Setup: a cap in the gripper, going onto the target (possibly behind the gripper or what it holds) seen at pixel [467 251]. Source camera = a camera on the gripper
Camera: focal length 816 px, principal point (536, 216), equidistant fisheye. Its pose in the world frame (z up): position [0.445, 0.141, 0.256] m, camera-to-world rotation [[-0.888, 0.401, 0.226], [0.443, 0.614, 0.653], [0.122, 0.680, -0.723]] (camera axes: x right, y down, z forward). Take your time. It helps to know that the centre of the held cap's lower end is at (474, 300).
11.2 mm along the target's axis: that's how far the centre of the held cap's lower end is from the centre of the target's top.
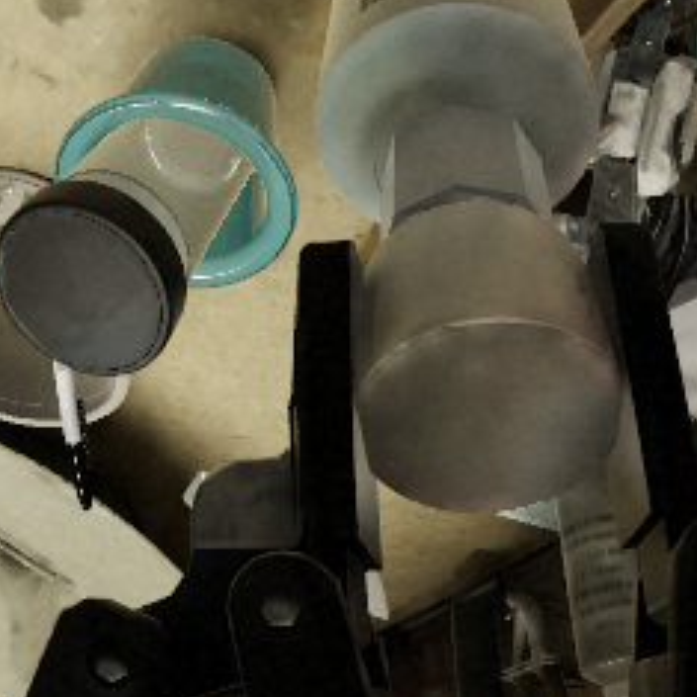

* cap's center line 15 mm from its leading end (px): (483, 371)
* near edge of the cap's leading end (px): (465, 200)
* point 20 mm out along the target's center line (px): (477, 357)
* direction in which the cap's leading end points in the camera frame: [-0.13, -0.51, 0.85]
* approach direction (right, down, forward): [-0.12, -0.68, 0.72]
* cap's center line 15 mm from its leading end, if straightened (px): (482, 387)
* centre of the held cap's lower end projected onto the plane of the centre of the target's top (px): (469, 244)
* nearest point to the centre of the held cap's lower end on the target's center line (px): (473, 307)
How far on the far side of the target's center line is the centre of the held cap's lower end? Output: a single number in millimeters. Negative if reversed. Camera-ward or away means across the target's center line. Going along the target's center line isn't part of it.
-1.6
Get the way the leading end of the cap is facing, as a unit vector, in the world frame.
[0.11, 0.18, -0.98]
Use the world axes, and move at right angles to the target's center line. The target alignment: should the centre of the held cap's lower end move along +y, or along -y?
+y
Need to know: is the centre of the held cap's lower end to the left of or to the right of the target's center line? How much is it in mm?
right, 0.3 mm
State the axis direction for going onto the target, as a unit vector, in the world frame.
[0.00, 0.00, -1.00]
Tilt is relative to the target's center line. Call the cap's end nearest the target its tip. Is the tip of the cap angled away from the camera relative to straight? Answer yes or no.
yes
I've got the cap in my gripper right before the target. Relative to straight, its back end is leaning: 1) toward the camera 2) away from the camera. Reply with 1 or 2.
1
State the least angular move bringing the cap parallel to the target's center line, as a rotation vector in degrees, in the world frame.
[-10, 6, 0]
